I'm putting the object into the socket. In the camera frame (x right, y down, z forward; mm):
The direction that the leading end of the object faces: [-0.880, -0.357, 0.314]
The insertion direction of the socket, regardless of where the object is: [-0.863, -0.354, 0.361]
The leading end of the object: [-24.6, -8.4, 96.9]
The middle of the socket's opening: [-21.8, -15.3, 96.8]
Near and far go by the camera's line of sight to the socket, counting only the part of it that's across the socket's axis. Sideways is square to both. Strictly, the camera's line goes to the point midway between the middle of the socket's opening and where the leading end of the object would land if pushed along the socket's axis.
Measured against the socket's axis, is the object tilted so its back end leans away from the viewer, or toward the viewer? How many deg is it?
3° away
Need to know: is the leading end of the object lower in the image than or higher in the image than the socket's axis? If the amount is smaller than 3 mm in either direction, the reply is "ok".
Lower
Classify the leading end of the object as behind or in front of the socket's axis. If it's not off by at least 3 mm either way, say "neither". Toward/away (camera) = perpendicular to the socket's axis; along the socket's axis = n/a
neither
